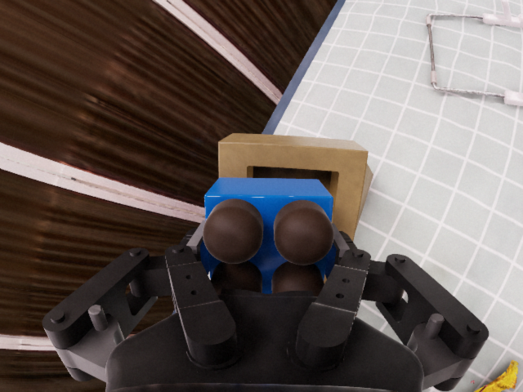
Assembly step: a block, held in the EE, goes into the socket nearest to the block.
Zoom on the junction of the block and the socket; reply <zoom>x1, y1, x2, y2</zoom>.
<zoom>170, 110, 410, 350</zoom>
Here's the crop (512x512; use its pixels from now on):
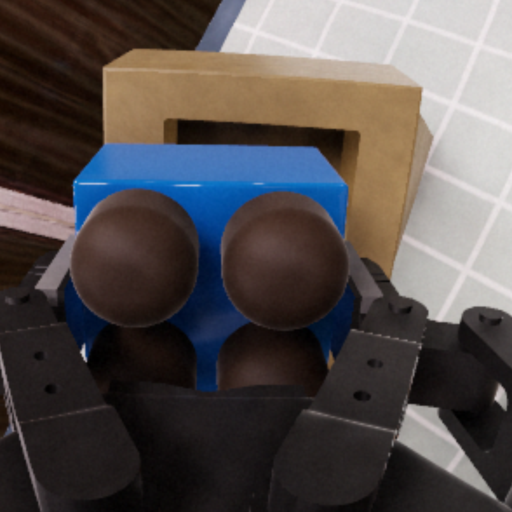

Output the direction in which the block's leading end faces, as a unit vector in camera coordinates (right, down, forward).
[0.03, -0.28, 0.96]

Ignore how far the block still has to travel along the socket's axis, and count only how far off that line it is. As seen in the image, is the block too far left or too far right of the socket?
Too far left

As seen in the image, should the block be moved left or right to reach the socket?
Right

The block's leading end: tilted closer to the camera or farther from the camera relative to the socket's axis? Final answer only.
Farther

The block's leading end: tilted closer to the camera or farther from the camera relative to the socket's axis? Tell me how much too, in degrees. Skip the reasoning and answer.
Farther, 5 deg

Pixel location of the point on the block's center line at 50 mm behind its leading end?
[208, 334]

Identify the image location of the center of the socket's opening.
[256, 215]

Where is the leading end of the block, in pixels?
[208, 245]

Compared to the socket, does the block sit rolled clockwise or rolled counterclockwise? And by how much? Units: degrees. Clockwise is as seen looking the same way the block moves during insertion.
Counterclockwise, 1 deg

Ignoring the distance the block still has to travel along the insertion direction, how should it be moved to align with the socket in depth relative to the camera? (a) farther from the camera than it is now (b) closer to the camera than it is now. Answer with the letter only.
b

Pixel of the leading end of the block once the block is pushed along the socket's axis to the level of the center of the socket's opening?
[215, 214]

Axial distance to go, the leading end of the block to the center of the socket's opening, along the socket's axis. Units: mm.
23 mm

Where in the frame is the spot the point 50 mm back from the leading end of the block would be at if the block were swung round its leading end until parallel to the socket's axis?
[187, 348]
